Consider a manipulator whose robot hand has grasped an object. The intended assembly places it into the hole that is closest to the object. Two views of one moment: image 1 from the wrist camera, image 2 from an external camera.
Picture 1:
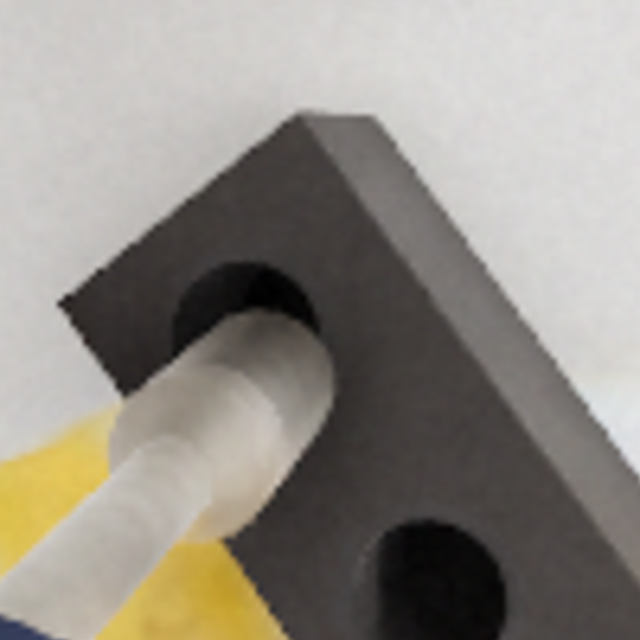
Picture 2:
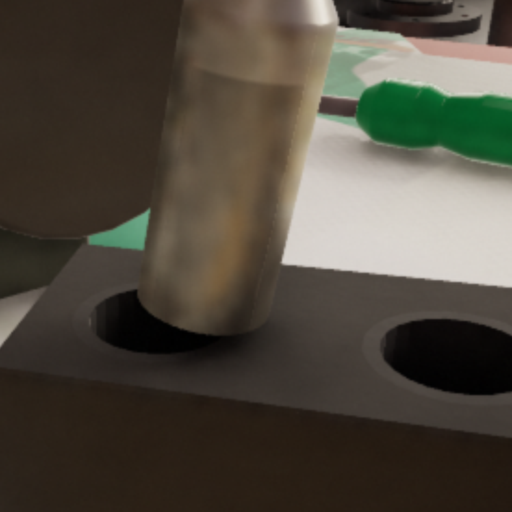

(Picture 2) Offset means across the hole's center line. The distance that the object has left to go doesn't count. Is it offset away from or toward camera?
Toward
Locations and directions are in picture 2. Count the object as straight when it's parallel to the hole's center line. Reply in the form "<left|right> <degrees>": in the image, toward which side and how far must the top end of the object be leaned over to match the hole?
left 8.4
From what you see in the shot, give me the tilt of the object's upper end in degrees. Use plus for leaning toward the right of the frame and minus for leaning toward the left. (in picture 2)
8.4°
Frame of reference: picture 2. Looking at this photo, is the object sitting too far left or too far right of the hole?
It's sitting too far right.
